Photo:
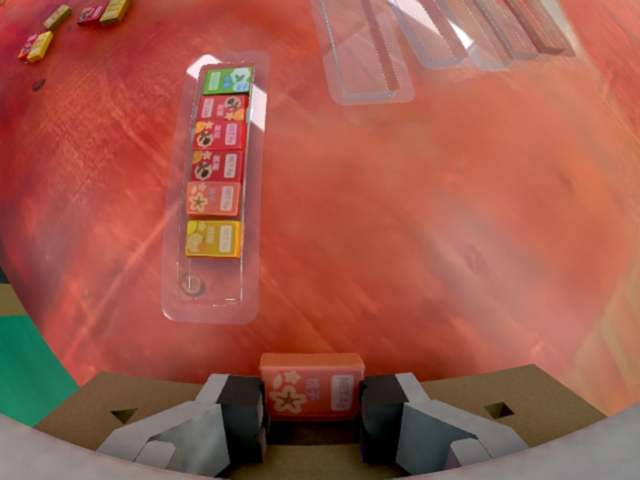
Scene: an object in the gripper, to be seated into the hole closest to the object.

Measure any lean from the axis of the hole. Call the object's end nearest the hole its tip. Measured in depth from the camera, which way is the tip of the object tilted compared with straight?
Away from the camera
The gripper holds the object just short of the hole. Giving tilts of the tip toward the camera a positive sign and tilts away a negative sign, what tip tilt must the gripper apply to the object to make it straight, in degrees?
+6°
